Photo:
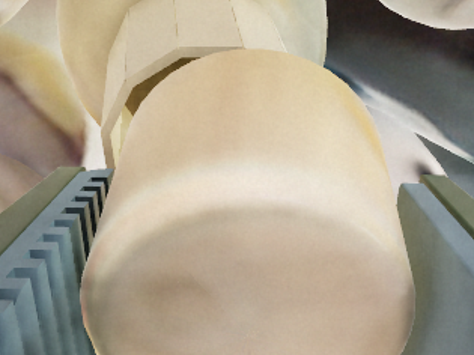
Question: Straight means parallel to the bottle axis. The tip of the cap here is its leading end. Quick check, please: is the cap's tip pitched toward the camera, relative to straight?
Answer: No
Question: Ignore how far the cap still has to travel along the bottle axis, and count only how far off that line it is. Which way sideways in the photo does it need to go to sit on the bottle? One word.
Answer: left
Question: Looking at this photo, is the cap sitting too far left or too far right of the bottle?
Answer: It's sitting too far right.
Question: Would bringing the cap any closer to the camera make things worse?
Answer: No
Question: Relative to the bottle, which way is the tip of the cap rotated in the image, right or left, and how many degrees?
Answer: Right, 7 degrees
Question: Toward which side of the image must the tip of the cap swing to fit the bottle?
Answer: Left
